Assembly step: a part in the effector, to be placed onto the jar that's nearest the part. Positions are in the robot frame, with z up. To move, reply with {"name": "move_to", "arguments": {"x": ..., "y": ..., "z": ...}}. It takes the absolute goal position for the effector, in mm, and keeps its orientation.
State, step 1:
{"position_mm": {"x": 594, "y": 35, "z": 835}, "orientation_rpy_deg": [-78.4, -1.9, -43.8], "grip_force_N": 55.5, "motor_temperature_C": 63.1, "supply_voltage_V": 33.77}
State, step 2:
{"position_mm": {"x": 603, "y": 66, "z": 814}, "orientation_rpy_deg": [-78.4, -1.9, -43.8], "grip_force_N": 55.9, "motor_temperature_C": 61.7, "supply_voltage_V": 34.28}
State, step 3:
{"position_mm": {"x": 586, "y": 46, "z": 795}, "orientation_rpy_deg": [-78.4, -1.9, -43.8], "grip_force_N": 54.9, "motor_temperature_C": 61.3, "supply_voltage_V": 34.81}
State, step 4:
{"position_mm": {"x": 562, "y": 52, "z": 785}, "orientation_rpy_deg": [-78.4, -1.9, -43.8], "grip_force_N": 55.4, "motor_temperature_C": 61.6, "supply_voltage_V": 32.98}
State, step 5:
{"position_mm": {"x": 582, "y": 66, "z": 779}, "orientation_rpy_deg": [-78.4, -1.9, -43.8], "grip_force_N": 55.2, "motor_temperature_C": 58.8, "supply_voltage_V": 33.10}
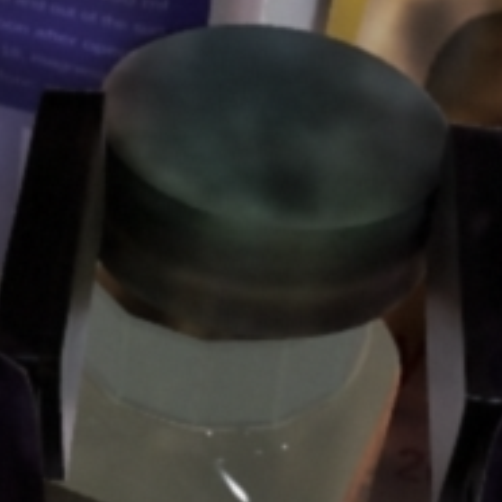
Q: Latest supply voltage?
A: 33.10 V

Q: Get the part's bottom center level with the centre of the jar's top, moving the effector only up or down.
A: {"name": "move_to", "arguments": {"x": 582, "y": 66, "z": 777}}

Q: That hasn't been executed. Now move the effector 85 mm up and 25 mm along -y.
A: {"name": "move_to", "arguments": {"x": 582, "y": 41, "z": 864}}
